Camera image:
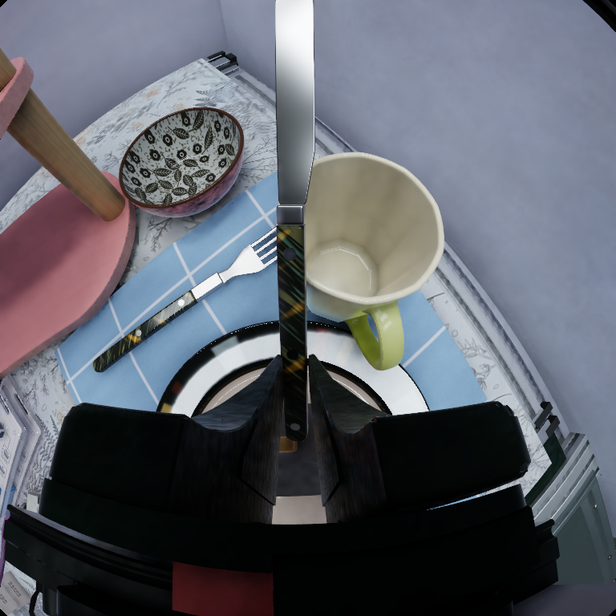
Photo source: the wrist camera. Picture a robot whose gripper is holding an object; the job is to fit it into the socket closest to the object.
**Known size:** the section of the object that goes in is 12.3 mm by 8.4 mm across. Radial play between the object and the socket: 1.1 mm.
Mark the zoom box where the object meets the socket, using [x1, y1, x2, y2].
[260, 360, 360, 460]
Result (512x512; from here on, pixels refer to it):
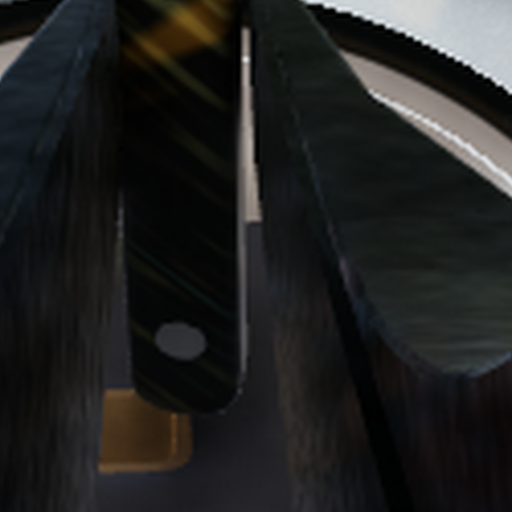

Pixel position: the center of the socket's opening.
[111, 430]

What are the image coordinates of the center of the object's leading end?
[189, 394]

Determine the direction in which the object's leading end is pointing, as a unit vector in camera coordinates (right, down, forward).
[0.00, 0.93, 0.37]

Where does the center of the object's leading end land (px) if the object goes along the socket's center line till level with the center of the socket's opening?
[190, 416]

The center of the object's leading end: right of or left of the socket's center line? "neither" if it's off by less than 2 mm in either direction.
Right

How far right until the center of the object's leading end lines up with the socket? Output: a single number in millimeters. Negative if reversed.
-9.1

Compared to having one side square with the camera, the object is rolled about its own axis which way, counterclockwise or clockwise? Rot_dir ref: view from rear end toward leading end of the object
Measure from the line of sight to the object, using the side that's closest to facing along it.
Clockwise

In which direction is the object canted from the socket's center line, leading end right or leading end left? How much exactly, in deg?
Right, 0.5°

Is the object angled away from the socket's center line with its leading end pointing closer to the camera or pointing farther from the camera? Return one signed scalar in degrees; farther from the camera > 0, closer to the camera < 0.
0.8

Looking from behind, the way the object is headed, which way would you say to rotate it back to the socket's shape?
Counterclockwise.

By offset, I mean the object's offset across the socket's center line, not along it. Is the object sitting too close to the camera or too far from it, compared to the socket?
Too far

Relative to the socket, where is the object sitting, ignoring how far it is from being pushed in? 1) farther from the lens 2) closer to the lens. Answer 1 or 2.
1
